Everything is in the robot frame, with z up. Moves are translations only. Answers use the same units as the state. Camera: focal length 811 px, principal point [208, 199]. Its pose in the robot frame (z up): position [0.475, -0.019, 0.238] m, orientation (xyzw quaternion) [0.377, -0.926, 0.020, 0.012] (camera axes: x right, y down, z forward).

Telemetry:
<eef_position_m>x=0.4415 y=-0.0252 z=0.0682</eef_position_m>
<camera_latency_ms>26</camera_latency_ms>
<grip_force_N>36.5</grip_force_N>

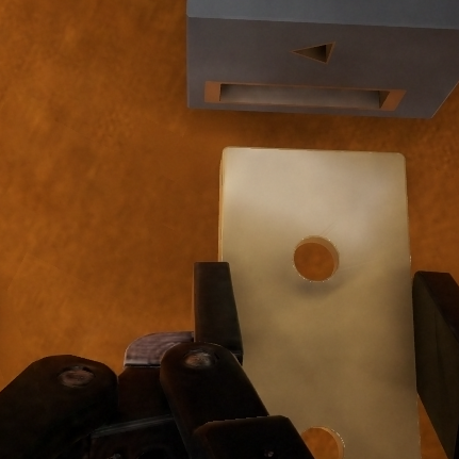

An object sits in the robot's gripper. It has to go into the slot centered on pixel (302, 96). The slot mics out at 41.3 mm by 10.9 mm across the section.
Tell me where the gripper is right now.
x=0.4415 y=-0.0252 z=0.0682
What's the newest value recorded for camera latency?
26 ms
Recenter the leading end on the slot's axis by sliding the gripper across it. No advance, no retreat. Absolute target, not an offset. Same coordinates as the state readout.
x=0.4382 y=-0.0225 z=0.0523
